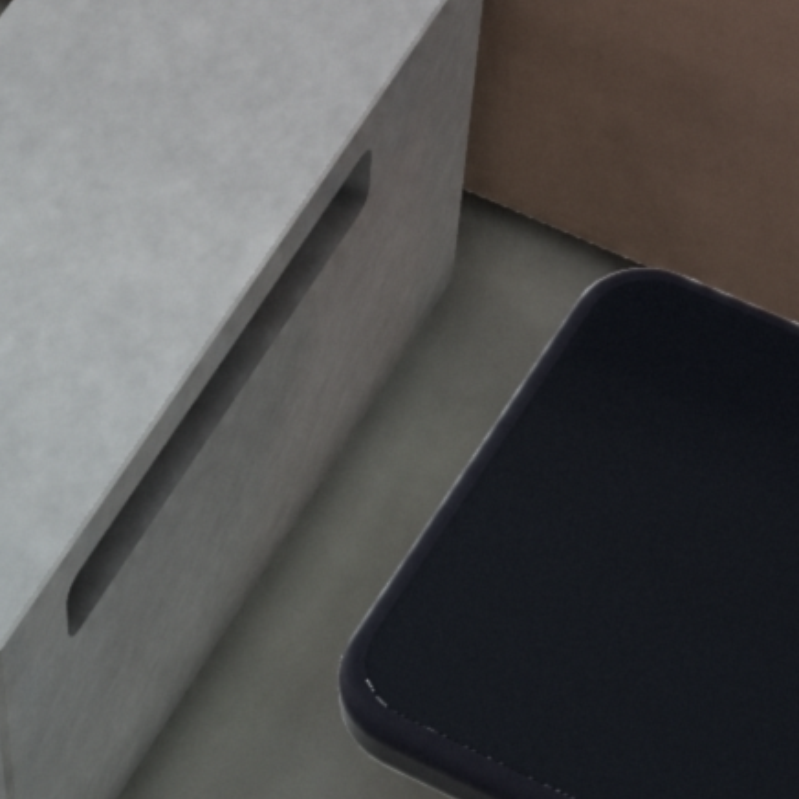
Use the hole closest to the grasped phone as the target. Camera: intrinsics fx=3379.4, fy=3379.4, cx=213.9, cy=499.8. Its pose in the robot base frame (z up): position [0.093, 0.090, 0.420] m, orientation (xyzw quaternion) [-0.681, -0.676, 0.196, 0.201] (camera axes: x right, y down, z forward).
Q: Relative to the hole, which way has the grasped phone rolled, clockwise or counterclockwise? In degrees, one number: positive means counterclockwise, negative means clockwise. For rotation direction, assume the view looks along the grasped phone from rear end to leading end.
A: 2
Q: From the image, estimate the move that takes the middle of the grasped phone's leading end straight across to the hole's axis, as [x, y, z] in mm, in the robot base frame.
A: [-0.6, 0.3, -4.6]
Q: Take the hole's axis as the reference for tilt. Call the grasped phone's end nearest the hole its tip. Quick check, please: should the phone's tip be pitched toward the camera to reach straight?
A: Yes
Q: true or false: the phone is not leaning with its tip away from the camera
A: false
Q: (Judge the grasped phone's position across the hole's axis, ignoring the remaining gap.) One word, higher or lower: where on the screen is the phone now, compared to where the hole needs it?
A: higher
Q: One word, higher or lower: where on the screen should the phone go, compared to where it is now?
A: lower
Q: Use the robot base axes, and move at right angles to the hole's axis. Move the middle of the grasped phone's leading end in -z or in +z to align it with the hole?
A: -z
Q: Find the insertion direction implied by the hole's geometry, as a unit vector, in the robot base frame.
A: [-0.50, -0.87, 0.00]
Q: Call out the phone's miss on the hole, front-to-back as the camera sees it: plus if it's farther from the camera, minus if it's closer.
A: -4.3 mm
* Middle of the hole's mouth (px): (225, 384)
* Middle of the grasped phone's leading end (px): (466, 479)
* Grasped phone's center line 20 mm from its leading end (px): (609, 544)
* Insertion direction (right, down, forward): [-0.87, -0.41, 0.26]
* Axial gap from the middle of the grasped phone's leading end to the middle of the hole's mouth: 34.6 mm
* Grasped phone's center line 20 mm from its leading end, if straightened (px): (611, 546)
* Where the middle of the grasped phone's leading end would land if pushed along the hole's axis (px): (223, 367)
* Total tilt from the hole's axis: 5 degrees
